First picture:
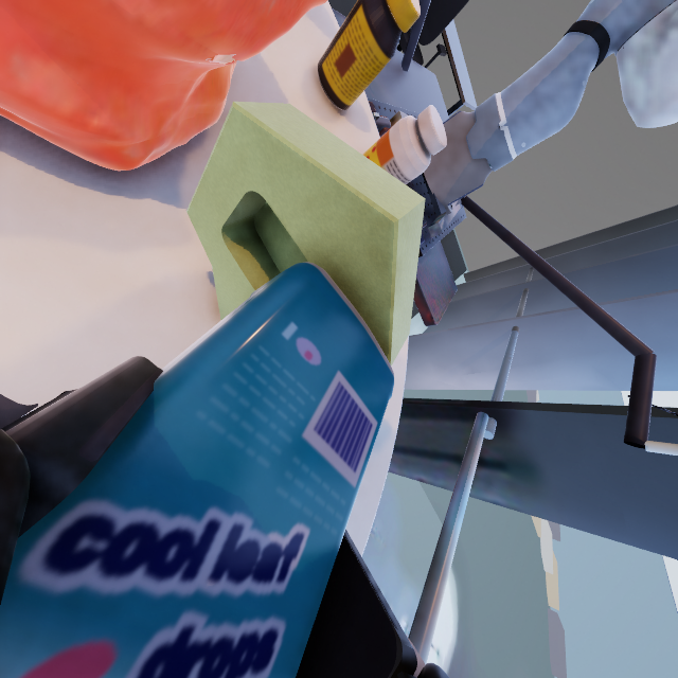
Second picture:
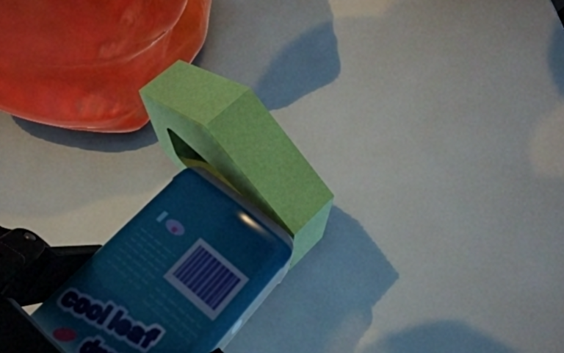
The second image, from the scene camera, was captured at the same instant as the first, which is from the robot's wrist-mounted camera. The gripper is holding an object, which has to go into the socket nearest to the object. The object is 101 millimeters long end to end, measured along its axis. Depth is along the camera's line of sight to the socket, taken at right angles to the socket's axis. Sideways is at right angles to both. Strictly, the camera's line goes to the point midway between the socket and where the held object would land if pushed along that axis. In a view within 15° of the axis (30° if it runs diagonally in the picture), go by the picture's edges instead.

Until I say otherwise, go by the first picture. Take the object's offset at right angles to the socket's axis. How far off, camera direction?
11.3 mm too close to the camera.

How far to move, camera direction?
11.3 mm away from the camera.

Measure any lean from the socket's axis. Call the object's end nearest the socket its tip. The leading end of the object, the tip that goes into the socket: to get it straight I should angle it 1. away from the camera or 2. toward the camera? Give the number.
2

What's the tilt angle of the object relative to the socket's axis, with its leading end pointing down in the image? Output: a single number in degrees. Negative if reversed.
-5.9
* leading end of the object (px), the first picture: (334, 330)
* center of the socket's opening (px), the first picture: (283, 287)
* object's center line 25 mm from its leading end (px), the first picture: (302, 378)
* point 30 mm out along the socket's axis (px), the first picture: (226, 327)
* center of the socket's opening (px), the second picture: (217, 185)
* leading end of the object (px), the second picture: (245, 211)
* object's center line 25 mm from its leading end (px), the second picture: (205, 254)
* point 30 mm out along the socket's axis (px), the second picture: (168, 228)
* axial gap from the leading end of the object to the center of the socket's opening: 3.7 mm
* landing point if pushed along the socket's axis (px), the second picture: (251, 205)
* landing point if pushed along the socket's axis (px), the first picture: (339, 325)
